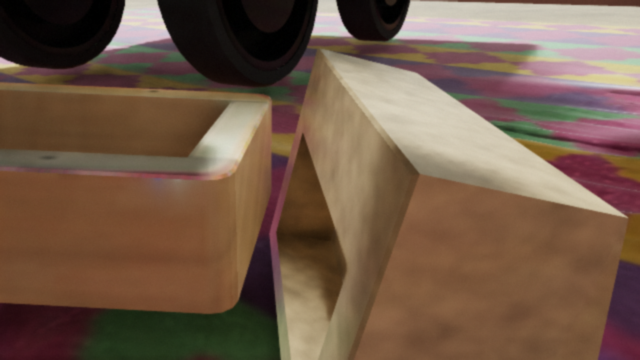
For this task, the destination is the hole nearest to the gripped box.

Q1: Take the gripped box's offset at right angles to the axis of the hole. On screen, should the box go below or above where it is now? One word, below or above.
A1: below
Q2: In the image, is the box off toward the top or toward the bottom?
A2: Top
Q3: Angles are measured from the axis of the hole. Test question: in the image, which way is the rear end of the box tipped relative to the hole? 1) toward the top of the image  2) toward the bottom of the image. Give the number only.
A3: 2
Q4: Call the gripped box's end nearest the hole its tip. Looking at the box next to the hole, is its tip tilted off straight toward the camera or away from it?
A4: Its tip is tilted off toward the camera.
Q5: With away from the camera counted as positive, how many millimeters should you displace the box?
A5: -18 mm
